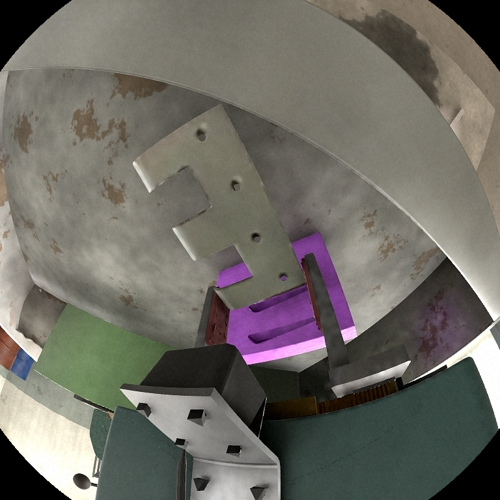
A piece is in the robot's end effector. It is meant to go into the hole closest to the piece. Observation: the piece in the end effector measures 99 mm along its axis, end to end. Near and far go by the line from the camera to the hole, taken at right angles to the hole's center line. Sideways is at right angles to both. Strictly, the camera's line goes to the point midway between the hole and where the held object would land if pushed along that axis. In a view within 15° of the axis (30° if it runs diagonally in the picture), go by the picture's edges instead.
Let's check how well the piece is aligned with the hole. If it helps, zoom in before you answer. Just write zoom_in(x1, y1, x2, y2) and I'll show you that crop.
zoom_in(100, 60, 410, 370)
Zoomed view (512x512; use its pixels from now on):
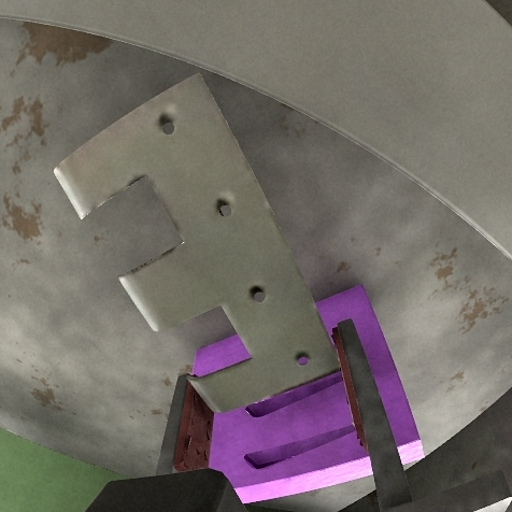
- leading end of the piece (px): (273, 394)
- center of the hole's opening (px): (304, 448)
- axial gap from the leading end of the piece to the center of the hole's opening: 31.3 mm
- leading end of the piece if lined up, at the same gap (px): (270, 408)
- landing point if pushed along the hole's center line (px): (305, 435)

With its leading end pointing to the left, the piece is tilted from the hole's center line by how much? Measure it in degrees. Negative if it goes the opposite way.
6

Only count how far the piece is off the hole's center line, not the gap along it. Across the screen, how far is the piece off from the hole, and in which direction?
3.7 mm to the right

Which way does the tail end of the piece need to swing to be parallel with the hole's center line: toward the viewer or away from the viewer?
toward

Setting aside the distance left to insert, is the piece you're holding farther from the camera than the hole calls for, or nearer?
Farther

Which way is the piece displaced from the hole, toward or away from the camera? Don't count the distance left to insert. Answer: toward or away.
away
